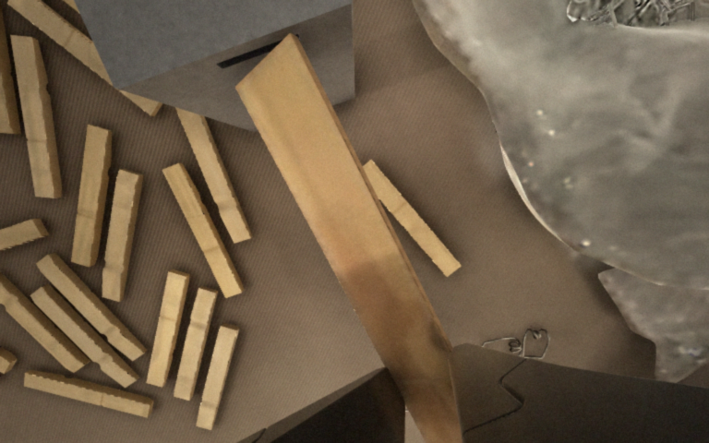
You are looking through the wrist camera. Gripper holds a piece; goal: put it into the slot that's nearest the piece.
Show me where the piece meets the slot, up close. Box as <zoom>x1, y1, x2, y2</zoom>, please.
<zoom>100, 0, 510, 410</zoom>
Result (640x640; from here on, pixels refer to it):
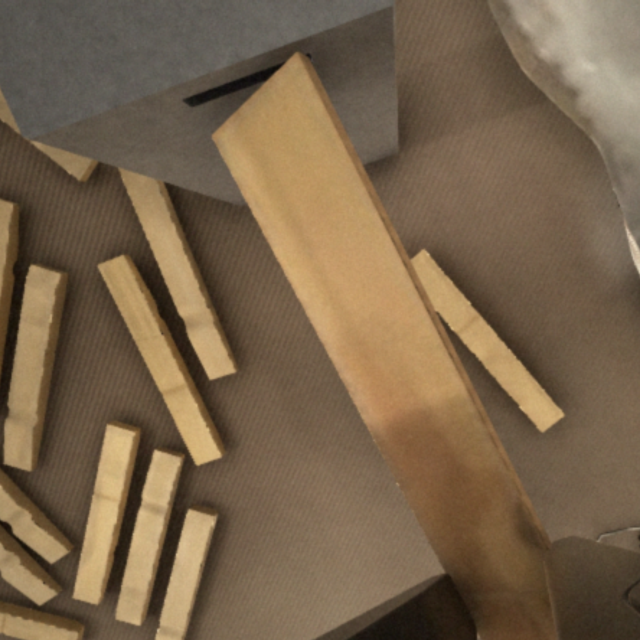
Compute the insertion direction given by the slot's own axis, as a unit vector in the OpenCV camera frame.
[-0.30, -0.93, -0.19]
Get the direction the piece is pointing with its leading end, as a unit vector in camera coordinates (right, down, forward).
[-0.46, -0.88, -0.11]
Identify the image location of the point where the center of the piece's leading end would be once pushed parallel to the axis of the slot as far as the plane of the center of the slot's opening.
(248, 75)
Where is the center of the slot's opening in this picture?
(248, 81)
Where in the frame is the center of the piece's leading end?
(256, 98)
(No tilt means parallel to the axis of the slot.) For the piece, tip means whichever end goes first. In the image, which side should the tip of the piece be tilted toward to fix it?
Right
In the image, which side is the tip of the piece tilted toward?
Left
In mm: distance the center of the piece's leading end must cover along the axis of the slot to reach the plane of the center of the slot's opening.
3.1 mm
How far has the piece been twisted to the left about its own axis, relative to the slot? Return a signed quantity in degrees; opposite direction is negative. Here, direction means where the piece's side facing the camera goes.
+23
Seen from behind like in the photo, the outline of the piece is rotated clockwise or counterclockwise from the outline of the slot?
counterclockwise
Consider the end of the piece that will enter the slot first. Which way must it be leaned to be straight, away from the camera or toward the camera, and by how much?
Toward the camera, 6°
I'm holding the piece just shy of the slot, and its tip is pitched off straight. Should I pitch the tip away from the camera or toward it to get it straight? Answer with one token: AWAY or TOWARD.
TOWARD
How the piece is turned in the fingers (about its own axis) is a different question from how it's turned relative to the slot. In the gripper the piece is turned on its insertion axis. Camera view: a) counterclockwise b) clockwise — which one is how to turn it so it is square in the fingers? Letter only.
b
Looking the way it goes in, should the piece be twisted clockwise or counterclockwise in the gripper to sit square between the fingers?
It should be twisted clockwise in the gripper.
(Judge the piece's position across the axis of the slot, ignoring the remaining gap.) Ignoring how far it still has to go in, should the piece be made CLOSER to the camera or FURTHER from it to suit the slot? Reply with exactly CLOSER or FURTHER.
FURTHER
